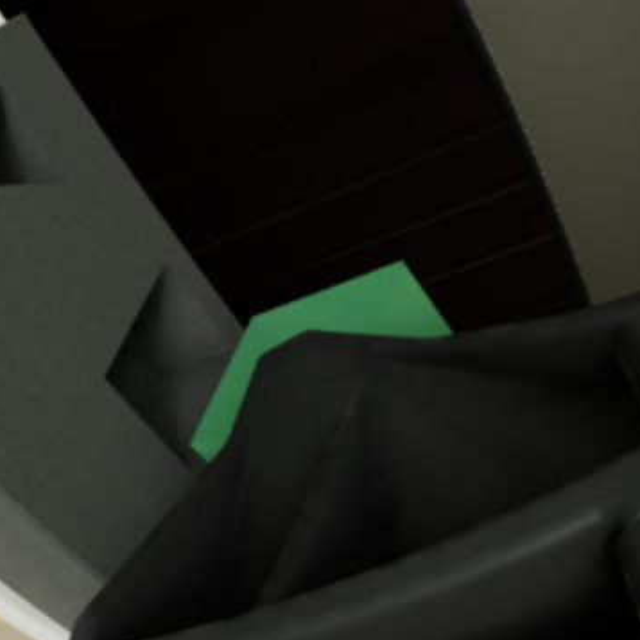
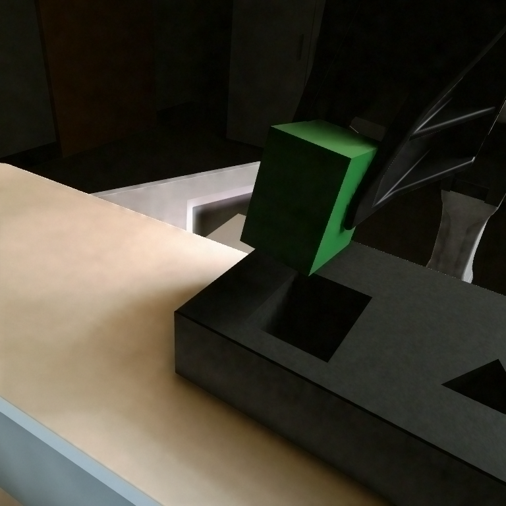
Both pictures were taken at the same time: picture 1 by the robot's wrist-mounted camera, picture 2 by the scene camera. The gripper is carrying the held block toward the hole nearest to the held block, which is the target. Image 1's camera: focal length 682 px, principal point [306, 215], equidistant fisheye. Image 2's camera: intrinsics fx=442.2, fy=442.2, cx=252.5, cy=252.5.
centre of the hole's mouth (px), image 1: [177, 361]
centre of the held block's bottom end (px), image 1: [262, 416]
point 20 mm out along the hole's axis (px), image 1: [250, 338]
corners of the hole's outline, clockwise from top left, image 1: [166, 260], [233, 349], [190, 471], [104, 377]
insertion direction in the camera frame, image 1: [-0.86, 0.35, 0.37]
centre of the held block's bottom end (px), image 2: [297, 242]
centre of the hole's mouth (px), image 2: [311, 308]
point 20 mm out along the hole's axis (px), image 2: [321, 260]
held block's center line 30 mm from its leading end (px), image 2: [324, 162]
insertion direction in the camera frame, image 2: [-0.08, 0.84, 0.54]
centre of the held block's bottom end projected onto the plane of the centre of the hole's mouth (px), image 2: [291, 281]
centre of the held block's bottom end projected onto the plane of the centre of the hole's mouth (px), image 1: [198, 432]
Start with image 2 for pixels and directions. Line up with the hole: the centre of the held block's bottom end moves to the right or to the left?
right
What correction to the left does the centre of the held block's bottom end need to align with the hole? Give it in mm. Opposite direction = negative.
-8.9
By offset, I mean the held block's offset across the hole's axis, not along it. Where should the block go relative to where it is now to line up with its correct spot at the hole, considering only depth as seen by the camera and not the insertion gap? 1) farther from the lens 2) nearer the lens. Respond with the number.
2
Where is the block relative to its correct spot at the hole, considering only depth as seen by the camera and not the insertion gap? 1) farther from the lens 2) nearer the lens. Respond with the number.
1
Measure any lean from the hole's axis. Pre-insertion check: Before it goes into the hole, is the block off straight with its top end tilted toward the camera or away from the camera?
Its top end is tilted 5° away from the camera.
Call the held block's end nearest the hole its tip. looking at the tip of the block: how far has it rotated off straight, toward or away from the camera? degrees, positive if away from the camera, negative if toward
-5°
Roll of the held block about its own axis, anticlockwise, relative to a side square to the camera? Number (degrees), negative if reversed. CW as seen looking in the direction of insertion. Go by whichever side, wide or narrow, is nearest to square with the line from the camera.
-19
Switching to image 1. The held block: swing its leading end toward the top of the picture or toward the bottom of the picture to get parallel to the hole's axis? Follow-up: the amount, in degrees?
0°
